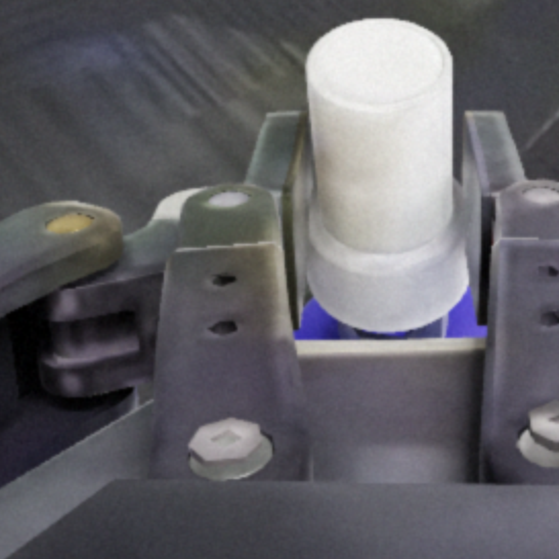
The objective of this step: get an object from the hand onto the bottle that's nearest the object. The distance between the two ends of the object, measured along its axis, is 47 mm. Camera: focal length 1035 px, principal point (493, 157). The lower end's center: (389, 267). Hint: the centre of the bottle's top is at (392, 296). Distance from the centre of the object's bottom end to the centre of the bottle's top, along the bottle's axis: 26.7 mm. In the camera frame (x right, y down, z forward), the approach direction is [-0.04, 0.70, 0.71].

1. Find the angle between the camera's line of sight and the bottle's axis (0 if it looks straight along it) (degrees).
37
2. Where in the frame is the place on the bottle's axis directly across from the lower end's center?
(388, 209)
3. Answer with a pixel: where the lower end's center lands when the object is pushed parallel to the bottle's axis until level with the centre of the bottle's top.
(394, 353)
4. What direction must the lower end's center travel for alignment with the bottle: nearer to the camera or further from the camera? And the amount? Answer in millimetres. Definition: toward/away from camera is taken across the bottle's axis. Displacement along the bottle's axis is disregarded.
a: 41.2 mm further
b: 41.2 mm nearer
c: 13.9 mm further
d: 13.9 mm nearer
c
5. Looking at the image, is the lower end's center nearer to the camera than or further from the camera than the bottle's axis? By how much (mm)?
13.9 mm nearer
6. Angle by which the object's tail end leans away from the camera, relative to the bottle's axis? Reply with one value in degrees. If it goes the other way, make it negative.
1
